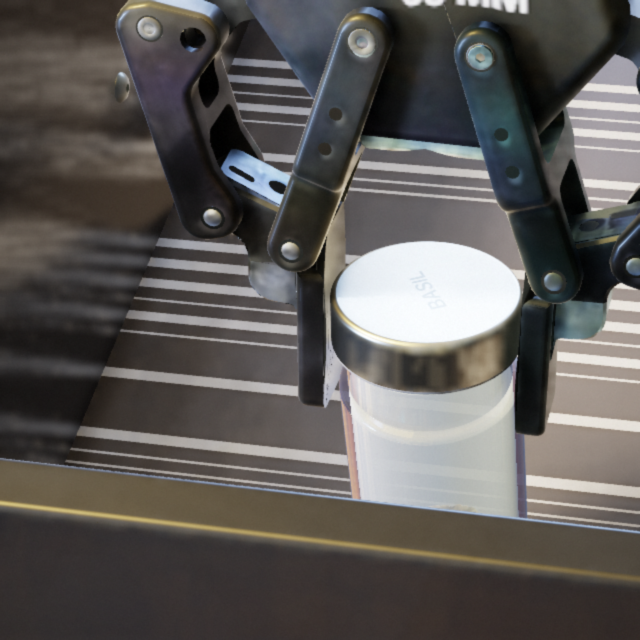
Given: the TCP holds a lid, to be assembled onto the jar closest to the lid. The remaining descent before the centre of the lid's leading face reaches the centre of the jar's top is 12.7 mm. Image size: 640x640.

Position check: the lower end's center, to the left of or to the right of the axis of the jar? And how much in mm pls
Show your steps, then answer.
Lower end at (426, 339), jar at (429, 372)
Gap along the axis ≈ 12.7 mm
Pushed straight on, it lands at (429, 377)
Its miss has a component of 1.0 px left
Scale that way ≈ 4.19 px/mm
Offset = 1.0 / 4.19 = 0.2 mm
Final answer: 0.2 mm left
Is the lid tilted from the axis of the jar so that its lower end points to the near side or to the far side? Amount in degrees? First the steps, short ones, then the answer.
Lower end at (426, 339)
10 mm back along its center line: (426, 304)
If it were straight, that would be at (423, 308)
The difference has a component of 4.4 px to the far side
At about 2.92 px/mm, that's 4.4 / 2.92 = 1.5 mm
Its top leans asin(1.5 / 10) = 9° that way, so its lower end points to the near side
Final answer: 9° to the near side
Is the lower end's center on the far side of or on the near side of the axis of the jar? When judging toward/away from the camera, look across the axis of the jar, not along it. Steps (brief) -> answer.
Lower end at (426, 339), jar at (429, 372)
Gap along the axis ≈ 12.7 mm
Pushed straight on, it lands at (429, 377)
Its miss has a component of 5.4 px to the near side
Scale that way ≈ 2.93 px/mm
Offset = 5.4 / 2.93 = 1.8 mm
Final answer: near side
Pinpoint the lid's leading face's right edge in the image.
(521, 337)
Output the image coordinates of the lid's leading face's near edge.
(431, 395)
